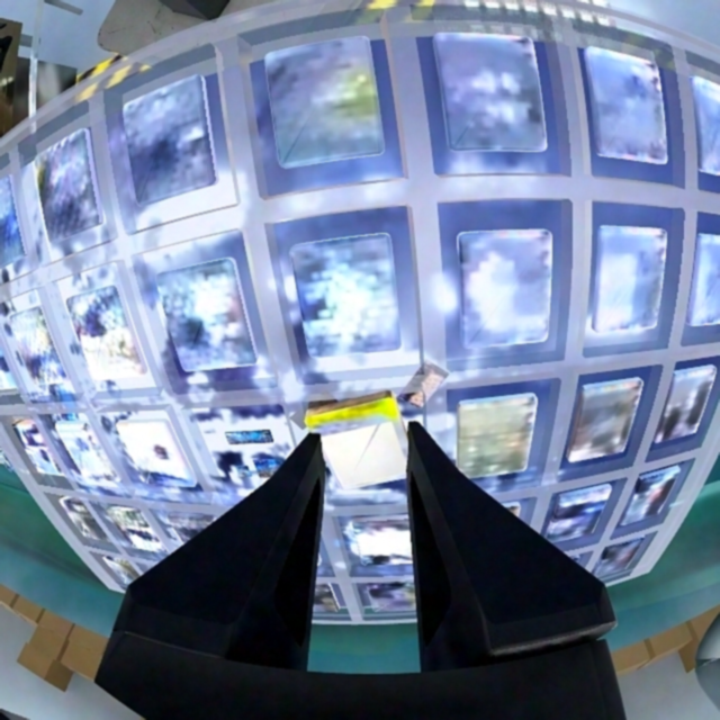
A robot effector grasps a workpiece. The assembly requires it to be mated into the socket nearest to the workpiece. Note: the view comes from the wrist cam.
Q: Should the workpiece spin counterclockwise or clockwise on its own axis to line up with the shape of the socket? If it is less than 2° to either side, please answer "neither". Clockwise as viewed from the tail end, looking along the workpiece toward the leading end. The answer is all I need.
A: clockwise

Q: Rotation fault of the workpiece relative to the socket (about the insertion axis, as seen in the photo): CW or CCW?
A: CCW

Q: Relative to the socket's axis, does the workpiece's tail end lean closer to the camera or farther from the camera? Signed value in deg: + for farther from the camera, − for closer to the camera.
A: 3

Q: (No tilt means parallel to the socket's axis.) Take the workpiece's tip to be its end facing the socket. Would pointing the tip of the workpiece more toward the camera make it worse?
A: Yes

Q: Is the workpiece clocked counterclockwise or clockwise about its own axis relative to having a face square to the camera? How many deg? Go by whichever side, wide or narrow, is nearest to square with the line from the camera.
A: 19° counterclockwise

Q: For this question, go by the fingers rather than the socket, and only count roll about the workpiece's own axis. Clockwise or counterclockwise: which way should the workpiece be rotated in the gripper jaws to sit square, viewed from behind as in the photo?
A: Clockwise

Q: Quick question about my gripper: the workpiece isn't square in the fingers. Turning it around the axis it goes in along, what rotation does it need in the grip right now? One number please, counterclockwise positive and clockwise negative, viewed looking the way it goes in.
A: -17°

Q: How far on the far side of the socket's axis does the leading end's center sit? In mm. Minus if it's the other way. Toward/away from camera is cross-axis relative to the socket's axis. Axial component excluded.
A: -8.6

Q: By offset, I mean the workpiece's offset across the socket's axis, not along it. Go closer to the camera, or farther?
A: Farther.

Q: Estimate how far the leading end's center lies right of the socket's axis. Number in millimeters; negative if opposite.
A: -2.3
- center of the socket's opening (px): (371, 457)
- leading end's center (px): (364, 439)
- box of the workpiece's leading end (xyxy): [304, 387, 417, 480]
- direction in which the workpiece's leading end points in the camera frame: [0.03, -0.50, 0.87]
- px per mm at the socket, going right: 3.1
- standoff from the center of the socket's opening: 1.5 mm
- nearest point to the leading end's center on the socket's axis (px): (371, 460)
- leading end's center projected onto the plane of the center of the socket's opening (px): (364, 436)
